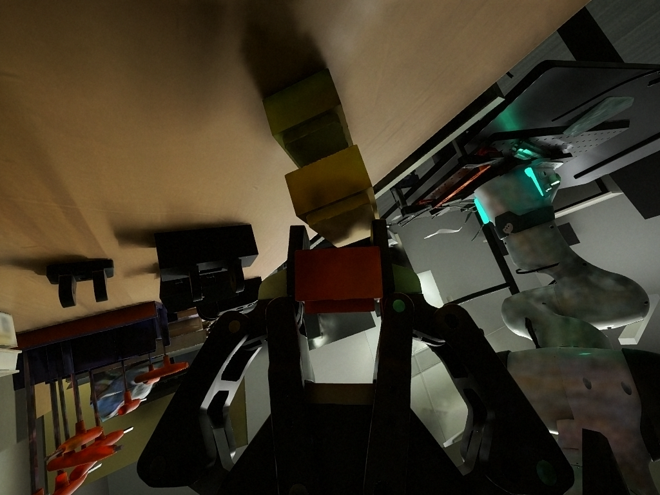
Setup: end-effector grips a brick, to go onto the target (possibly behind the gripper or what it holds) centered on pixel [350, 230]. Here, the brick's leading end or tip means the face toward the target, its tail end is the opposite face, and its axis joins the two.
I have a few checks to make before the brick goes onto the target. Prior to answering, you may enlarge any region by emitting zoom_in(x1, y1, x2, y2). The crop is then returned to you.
zoom_in(220, 130, 450, 360)
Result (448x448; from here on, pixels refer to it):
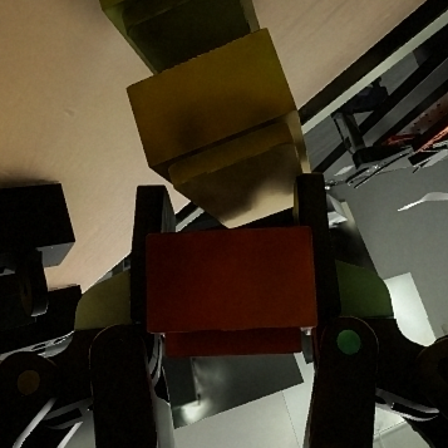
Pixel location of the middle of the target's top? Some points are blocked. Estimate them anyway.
(254, 195)
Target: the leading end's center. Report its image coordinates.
(232, 256)
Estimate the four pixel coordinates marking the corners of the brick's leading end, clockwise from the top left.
(145, 232), (311, 225), (287, 271), (184, 276)
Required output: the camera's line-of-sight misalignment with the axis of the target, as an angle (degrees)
75°
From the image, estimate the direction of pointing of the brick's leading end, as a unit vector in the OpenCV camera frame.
[-0.03, -0.97, 0.22]
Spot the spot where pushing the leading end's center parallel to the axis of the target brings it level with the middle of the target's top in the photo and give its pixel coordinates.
(217, 208)
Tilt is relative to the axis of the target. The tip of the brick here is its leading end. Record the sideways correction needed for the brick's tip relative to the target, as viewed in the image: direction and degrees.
Left, 15°
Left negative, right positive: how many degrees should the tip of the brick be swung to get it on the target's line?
-15°
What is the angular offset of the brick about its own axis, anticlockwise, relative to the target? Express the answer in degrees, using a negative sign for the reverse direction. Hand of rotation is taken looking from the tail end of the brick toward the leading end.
-11
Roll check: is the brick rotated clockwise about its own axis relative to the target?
yes
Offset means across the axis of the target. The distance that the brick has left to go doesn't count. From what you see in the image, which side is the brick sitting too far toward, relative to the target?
The left
